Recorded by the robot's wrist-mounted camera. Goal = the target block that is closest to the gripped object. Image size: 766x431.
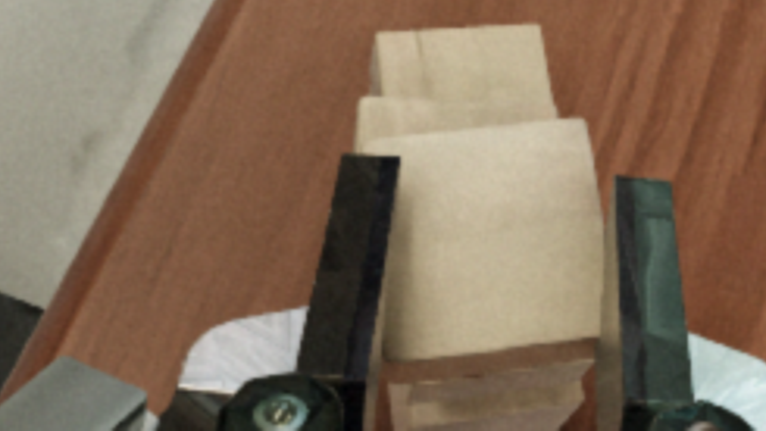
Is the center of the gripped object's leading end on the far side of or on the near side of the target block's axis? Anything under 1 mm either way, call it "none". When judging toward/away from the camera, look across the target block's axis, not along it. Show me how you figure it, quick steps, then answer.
Lower end at (482, 264), target block at (460, 195)
Gap along the axis ≈ 4.7 mm
Pushed straight on, it lands at (478, 274)
Its miss has a component of 66.8 px to the near side
Scale that way ≈ 6.87 px/mm
Offset = 66.8 / 6.87 = 9.7 mm
So: Near side
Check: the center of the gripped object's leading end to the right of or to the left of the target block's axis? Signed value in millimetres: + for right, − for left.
+6.4
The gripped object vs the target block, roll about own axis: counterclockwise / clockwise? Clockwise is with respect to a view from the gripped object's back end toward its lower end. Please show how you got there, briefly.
Across its lower end, its midline runs from (371, 278) to (591, 251)
Matched to the target block, that would run from (370, 266) to (592, 263)
So it's rolled about 7° counterclockwise
So: Counterclockwise
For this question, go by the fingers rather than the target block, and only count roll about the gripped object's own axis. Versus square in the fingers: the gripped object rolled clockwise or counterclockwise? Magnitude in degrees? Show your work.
Across its lower end, its midline runs from (371, 278) to (591, 251)
Square in the fingers, that would run from (371, 255) to (592, 273)
So it's rolled about 12° counterclockwise
So: Counterclockwise, 12 deg
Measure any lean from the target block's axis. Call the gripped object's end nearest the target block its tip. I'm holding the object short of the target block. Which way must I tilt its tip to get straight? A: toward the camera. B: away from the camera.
A
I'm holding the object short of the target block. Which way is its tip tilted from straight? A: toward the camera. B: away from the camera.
B
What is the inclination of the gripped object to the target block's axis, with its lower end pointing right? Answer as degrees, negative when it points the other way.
+4
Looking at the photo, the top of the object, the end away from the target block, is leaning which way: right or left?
left
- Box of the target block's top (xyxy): [350, 92, 567, 303]
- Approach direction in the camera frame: [-0.20, 0.47, 0.86]
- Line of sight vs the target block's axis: 21 deg
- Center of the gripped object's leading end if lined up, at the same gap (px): (464, 184)
